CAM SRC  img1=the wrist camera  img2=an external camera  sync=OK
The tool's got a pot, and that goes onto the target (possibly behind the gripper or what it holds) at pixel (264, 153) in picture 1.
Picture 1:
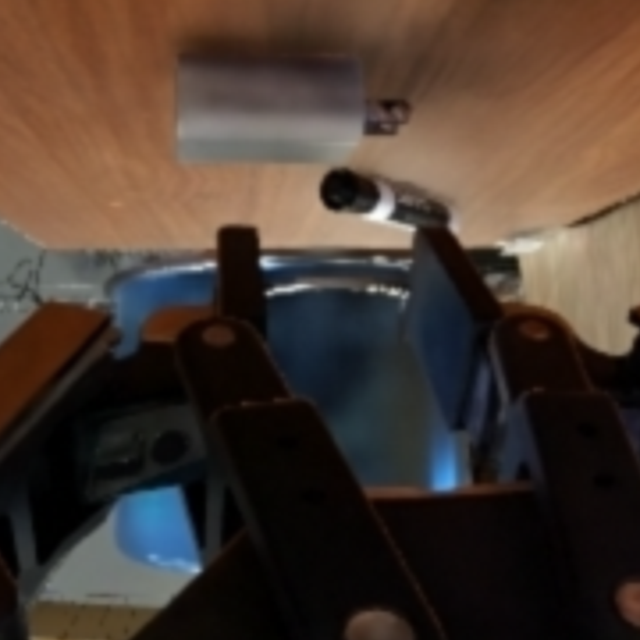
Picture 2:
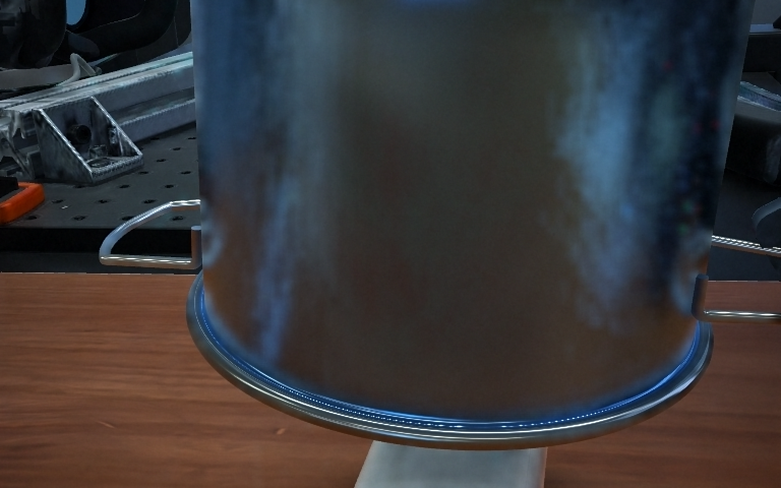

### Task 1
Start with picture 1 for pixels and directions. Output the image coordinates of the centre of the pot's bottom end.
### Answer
[292, 285]
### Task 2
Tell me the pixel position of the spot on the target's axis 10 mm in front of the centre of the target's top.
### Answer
[264, 190]
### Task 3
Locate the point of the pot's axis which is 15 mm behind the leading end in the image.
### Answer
[293, 343]
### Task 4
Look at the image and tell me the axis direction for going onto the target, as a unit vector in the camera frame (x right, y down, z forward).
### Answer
[0.01, -0.98, 0.20]
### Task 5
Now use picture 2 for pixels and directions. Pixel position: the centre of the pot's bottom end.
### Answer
[445, 304]
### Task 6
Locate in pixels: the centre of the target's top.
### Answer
[451, 437]
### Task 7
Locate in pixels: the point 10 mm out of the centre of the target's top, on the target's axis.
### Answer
[450, 397]
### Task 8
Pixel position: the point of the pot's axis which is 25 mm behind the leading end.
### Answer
[452, 182]
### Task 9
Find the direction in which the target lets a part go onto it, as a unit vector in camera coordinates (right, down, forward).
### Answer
[0.05, 0.93, 0.37]
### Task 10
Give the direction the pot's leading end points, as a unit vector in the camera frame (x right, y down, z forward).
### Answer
[-0.03, 0.92, 0.39]
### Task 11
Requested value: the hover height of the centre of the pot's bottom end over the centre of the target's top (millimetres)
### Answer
34.9
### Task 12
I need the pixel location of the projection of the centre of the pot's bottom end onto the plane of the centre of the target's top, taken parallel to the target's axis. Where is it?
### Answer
[450, 456]
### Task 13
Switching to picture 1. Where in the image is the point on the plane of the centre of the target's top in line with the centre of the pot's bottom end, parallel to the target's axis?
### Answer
[290, 153]
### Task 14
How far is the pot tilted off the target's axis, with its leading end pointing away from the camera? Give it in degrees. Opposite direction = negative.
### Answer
5
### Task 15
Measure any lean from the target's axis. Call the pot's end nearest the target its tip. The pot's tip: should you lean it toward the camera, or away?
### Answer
toward
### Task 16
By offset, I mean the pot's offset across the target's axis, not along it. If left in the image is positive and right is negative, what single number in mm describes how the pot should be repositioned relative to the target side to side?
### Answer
+6.8 mm
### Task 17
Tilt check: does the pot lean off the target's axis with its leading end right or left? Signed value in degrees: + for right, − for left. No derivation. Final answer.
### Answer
-1
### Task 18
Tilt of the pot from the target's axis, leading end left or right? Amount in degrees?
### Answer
1° left
